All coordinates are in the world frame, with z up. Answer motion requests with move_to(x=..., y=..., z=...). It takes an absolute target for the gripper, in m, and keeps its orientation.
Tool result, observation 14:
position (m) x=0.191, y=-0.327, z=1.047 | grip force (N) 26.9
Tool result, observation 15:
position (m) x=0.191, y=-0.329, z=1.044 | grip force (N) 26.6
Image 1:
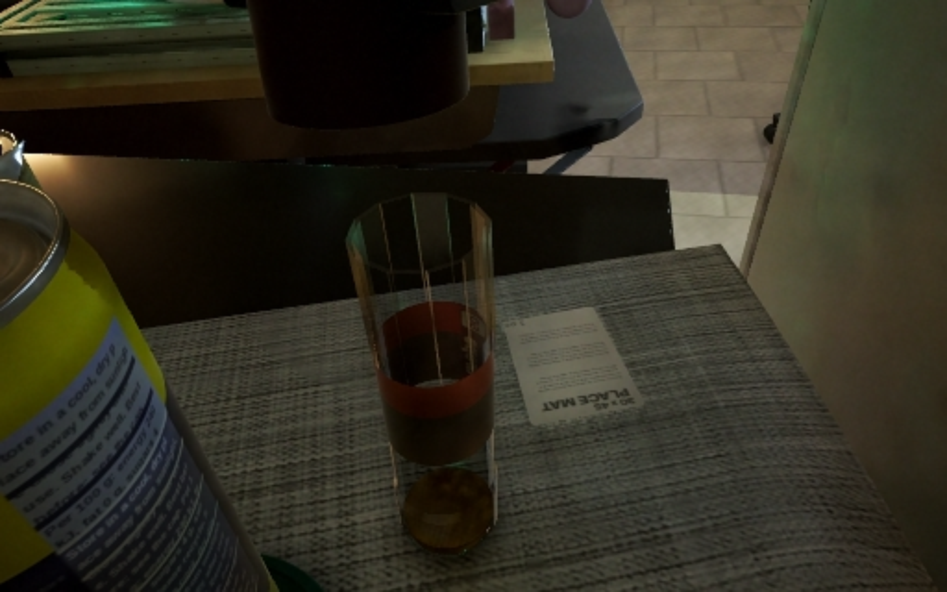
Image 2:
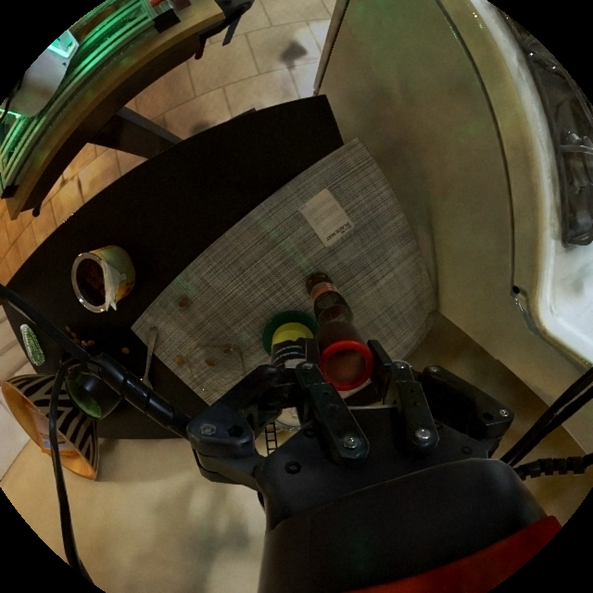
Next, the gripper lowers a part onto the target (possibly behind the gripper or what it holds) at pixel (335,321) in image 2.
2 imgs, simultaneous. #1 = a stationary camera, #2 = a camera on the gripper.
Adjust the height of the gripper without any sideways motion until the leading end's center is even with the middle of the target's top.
move_to(x=0.191, y=-0.329, z=1.012)
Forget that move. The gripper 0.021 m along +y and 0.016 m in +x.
move_to(x=0.207, y=-0.308, z=1.044)
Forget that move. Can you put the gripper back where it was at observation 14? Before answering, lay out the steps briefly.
Now at x=0.191, y=-0.329, z=1.044
Move by x=0.000, y=0.002, z=0.003
x: 0.191 + 0.000 = 0.191
y: -0.329 + 0.002 = -0.327
z: 1.044 + 0.003 = 1.047
Final answer: move_to(x=0.191, y=-0.327, z=1.047)
